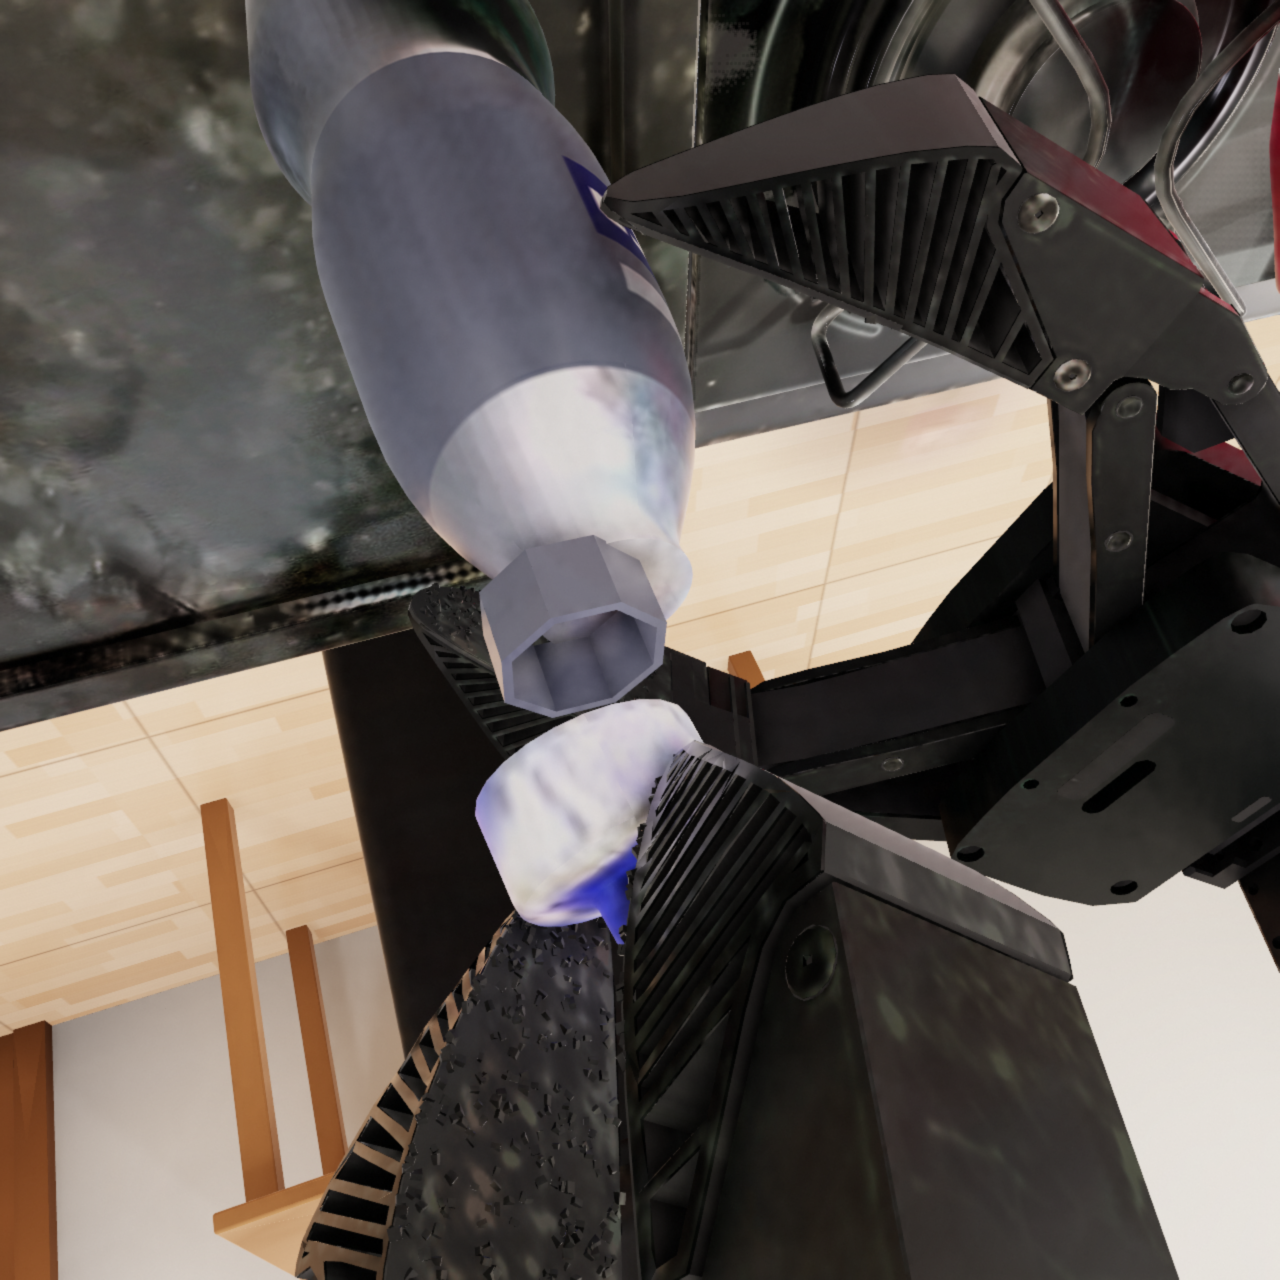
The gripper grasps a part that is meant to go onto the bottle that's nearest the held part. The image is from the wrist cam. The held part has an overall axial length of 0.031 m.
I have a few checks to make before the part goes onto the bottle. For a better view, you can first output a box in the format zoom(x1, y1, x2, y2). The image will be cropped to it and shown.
zoom(280, 500, 740, 960)
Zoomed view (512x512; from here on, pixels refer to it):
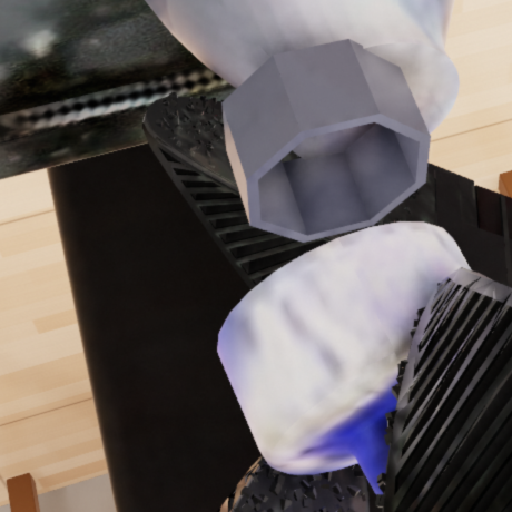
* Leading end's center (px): (337,296)
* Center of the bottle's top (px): (340,181)
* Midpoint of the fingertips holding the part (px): (371,324)
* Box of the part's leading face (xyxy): [214, 218, 452, 366]
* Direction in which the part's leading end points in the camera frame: [-0.43, -0.78, 0.46]
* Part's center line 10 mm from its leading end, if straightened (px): (363,370)
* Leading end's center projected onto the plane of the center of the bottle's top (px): (302,196)
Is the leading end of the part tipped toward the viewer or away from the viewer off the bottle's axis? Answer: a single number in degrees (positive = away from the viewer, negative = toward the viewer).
-6
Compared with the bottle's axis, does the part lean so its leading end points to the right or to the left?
Left
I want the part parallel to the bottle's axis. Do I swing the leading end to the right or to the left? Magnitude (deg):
6 deg right
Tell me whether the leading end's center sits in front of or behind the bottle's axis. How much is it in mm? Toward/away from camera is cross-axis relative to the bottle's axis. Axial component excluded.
0.2 mm behind
